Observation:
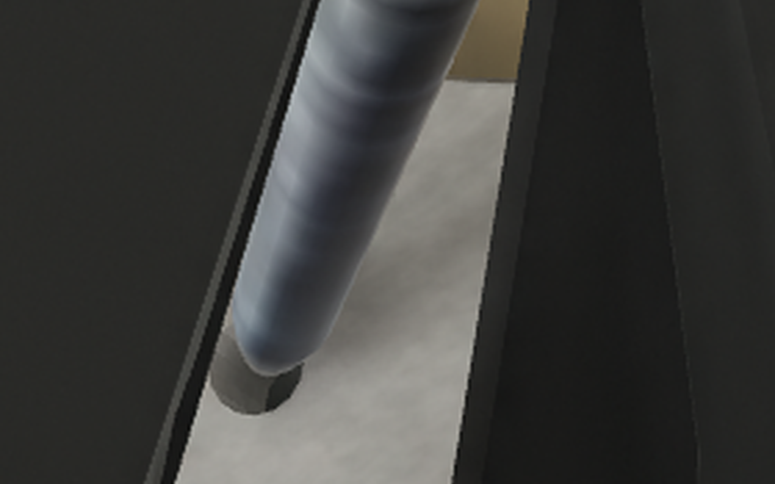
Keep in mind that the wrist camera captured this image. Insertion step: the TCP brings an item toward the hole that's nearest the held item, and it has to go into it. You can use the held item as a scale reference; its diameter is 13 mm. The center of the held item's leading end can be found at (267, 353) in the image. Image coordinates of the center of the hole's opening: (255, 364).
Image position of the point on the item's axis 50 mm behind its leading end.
(317, 211)
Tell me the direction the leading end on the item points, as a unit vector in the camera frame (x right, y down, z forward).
[-0.05, 0.52, 0.86]
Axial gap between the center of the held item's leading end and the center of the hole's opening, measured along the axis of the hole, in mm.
1.8 mm
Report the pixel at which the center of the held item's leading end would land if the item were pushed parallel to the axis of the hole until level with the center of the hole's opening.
(272, 356)
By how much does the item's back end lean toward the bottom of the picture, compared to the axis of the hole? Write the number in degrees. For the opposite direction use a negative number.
-1.0
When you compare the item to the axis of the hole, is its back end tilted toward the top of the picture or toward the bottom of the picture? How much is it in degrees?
Up, 1.0°
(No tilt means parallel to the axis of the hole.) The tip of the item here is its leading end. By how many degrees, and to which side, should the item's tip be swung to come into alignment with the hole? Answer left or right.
26.2 degrees, right
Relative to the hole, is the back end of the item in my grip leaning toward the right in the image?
Yes
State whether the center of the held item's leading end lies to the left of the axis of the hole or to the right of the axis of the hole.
Right
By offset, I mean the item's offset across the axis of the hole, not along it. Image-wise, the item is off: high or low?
High
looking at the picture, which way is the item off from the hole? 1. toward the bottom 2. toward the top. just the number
2
